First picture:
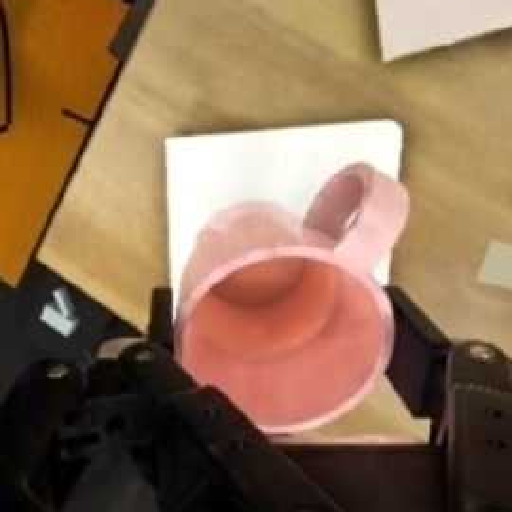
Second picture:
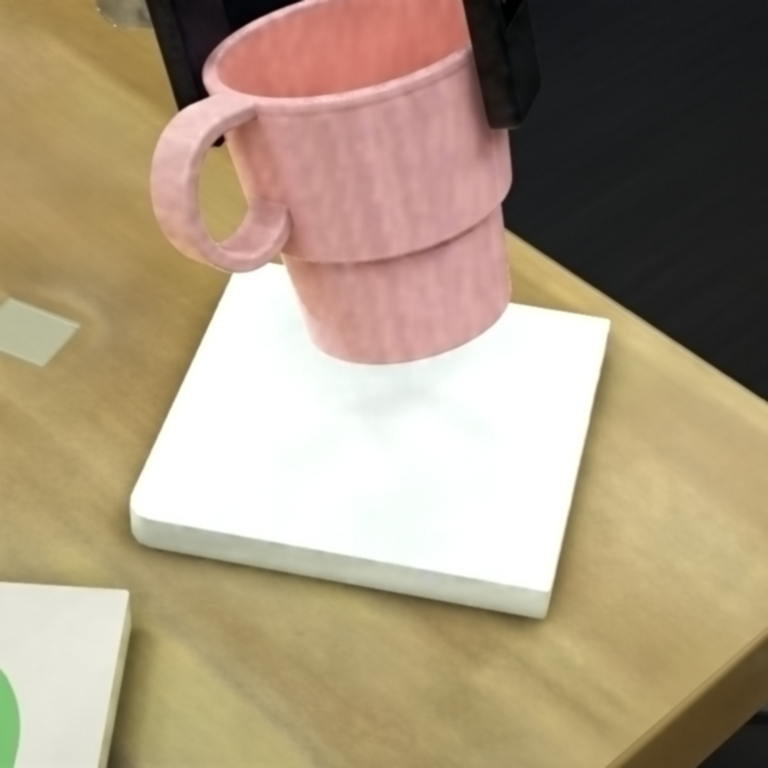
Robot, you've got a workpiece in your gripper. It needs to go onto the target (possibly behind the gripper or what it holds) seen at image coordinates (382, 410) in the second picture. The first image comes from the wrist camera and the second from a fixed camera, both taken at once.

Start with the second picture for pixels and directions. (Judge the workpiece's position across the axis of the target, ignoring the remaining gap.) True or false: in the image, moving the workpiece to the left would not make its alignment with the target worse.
True
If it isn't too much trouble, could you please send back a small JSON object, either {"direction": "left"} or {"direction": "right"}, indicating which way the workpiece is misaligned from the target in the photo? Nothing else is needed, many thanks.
{"direction": "right"}
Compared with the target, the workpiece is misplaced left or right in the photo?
Right
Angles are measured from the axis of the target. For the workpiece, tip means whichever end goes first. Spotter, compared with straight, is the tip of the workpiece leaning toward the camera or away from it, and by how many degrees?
Toward the camera, 12°
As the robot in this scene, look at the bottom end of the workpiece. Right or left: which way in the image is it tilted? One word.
right
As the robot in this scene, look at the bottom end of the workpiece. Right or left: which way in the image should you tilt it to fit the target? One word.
left
